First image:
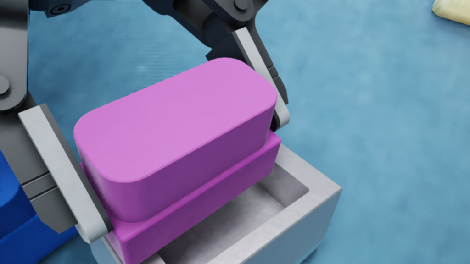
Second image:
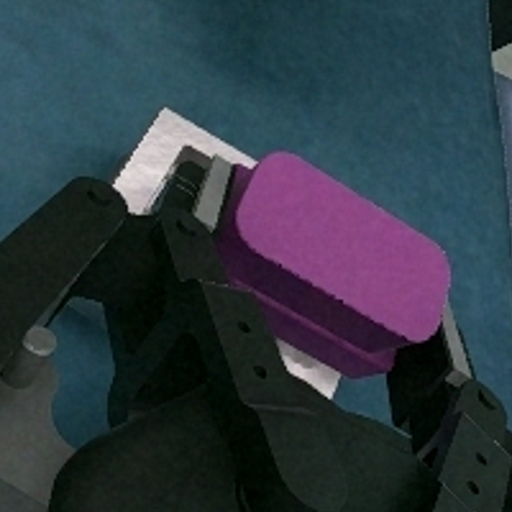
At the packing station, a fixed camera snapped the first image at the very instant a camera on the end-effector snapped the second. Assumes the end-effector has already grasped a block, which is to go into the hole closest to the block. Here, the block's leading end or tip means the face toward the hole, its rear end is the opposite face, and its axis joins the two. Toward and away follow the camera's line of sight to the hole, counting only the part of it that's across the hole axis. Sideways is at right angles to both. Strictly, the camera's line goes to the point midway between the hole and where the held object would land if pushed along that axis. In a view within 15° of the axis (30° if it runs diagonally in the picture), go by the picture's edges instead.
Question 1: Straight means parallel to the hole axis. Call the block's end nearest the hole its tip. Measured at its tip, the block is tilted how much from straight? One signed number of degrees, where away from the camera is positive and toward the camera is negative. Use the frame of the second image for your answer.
-9°
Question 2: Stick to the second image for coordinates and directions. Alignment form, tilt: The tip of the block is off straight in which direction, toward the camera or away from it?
The tip is off straight by 9° toward the camera.
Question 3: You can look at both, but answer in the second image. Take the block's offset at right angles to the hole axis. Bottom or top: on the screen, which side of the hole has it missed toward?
bottom
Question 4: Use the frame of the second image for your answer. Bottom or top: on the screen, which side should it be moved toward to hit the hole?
top
